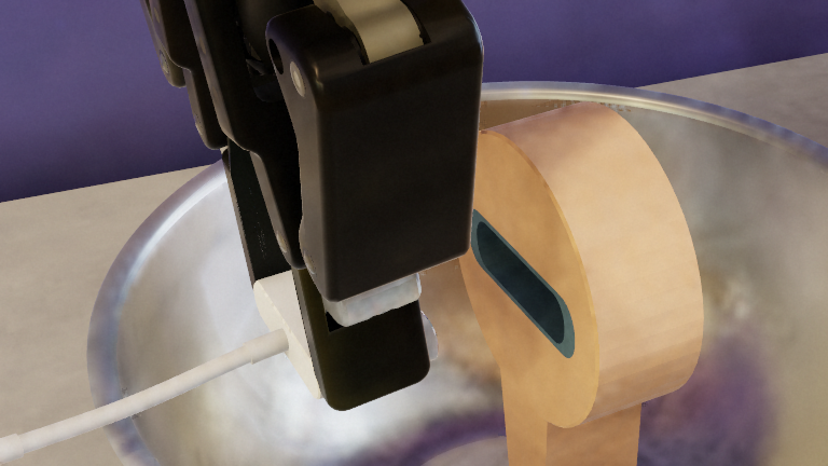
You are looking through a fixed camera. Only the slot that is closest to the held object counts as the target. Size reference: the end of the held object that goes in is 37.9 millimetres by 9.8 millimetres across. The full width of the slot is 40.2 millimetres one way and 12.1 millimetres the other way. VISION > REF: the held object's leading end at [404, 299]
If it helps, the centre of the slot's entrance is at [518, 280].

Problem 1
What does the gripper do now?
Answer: Shift the held object 3.6 mm toward the bottom of the picture and 3.4 mm to the far side. Then push it straight in.
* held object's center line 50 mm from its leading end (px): [176, 364]
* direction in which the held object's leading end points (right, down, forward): [0.91, -0.25, 0.33]
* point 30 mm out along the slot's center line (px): [393, 320]
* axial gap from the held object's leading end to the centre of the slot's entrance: 27.4 mm
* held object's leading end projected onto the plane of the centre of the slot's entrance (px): [519, 263]
